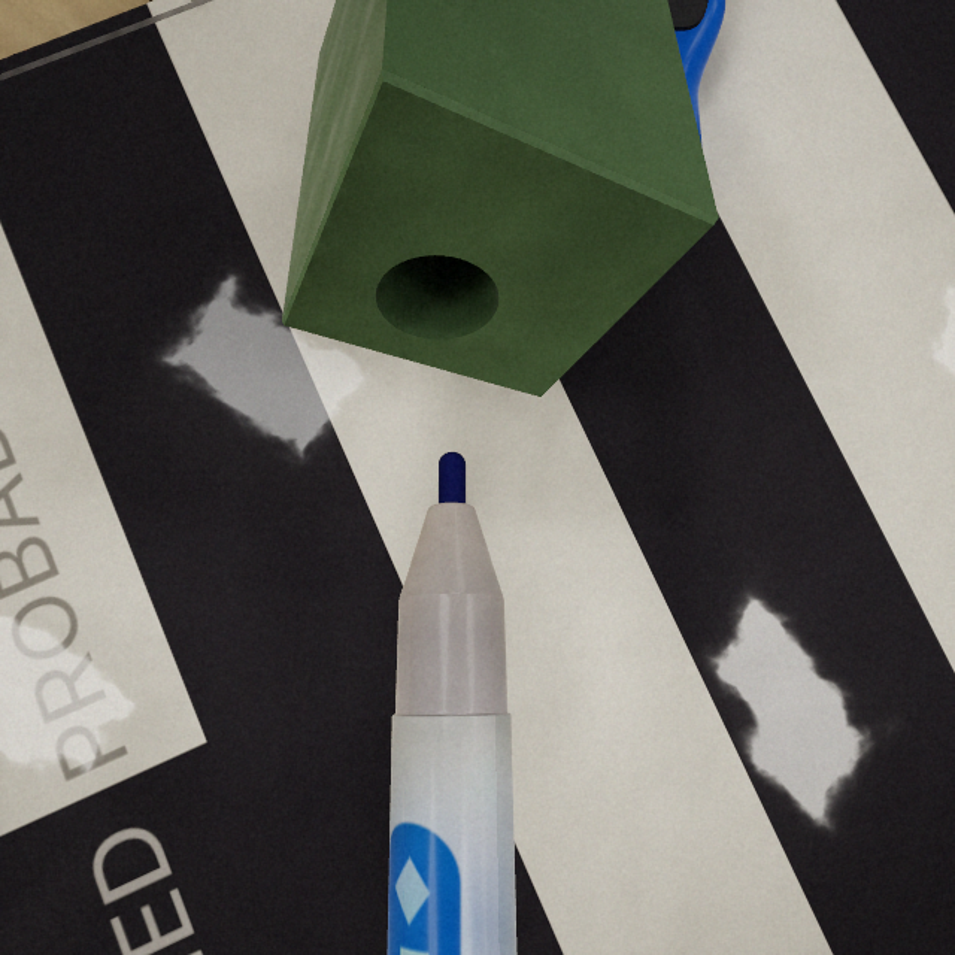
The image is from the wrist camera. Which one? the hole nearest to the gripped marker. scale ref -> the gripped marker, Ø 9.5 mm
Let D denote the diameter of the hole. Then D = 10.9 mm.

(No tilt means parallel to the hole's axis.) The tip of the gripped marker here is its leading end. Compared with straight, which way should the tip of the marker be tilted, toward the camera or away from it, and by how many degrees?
Away from the camera, 11°

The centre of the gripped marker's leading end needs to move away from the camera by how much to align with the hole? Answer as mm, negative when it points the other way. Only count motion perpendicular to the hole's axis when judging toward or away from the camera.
-6.3

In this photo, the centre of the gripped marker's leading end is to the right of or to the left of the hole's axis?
Right

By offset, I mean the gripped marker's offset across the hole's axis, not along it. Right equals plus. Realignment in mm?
-1.4 mm
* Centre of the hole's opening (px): (437, 300)
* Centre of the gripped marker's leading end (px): (452, 453)
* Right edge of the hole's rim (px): (498, 301)
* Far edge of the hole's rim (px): (437, 339)
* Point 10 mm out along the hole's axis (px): (436, 394)
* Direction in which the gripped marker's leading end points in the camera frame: [-0.01, -0.96, 0.28]
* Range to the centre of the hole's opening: 6.7 cm
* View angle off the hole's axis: 49°
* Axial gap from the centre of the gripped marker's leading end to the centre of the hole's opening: 12.0 mm
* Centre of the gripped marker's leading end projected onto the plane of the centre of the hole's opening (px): (452, 345)
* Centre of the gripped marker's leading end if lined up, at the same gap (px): (436, 414)
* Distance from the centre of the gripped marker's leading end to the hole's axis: 6.4 mm
